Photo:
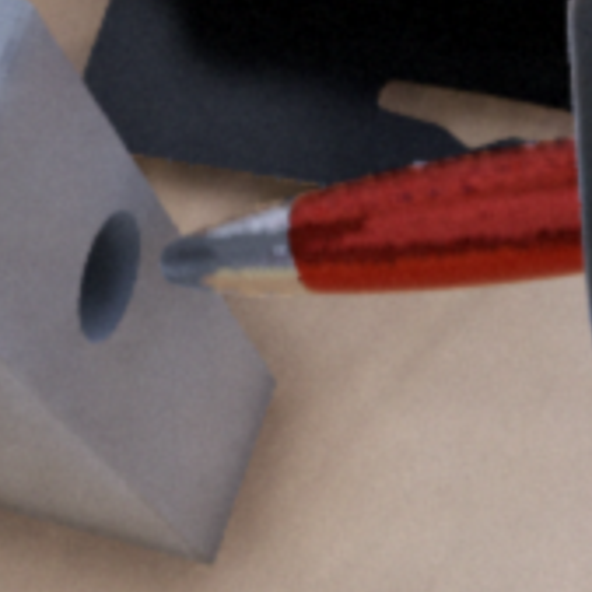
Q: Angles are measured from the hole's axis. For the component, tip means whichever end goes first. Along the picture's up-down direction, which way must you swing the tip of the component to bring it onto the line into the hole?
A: Upward
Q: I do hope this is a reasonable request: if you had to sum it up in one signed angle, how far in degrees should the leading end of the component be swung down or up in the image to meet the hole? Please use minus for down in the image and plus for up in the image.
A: +20.3°
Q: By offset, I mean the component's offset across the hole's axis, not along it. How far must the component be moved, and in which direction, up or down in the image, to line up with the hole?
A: 2 mm down
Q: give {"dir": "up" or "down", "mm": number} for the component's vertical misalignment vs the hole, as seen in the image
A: {"dir": "up", "mm": 2}
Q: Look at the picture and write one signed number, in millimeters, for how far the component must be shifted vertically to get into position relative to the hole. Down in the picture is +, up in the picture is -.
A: +2 mm
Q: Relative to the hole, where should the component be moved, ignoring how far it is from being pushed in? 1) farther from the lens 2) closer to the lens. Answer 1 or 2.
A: 2
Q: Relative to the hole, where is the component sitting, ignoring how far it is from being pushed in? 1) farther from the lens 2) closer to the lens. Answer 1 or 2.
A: 1
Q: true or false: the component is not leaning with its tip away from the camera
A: false
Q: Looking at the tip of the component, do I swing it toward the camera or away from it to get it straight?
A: Toward
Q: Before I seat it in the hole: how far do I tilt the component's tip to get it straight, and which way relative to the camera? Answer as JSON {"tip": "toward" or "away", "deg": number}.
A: {"tip": "toward", "deg": 7.2}
